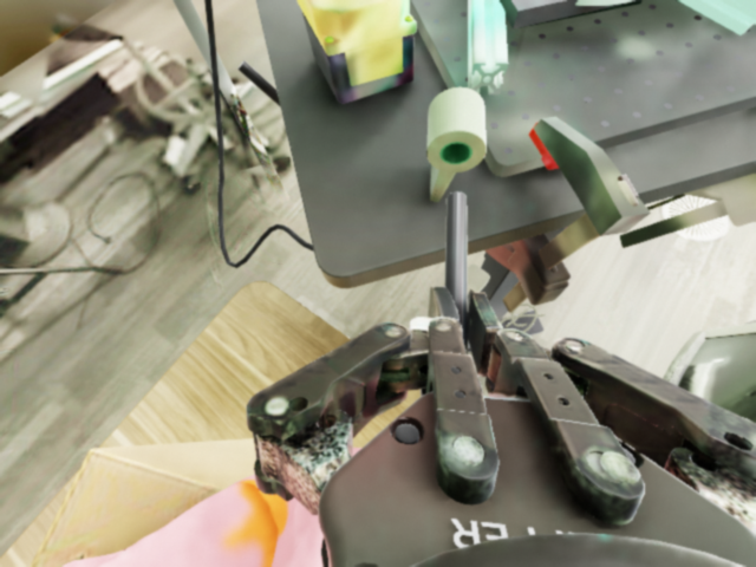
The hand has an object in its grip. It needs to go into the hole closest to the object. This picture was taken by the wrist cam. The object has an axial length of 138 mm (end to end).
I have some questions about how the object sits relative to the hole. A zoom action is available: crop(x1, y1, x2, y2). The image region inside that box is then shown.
crop(330, 110, 500, 280)
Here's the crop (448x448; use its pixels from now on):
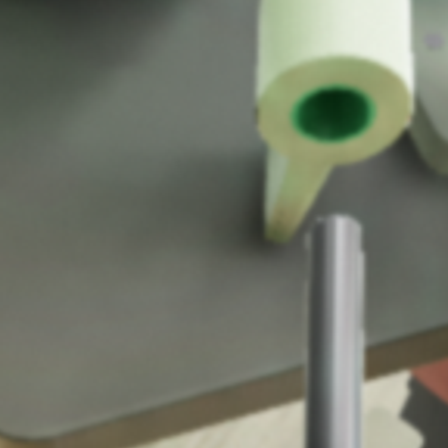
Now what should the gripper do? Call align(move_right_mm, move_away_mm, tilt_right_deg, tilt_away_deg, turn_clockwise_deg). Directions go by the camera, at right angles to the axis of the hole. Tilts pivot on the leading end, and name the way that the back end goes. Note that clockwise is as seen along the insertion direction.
align(-0.2, 3.3, 0, 1, 0)
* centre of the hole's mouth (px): (333, 115)
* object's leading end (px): (334, 227)
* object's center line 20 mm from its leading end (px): (334, 307)
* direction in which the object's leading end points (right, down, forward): [0.09, -0.91, 0.39]
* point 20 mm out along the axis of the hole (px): (333, 185)
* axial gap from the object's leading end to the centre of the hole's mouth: 33.8 mm
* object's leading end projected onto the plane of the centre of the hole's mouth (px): (334, 104)
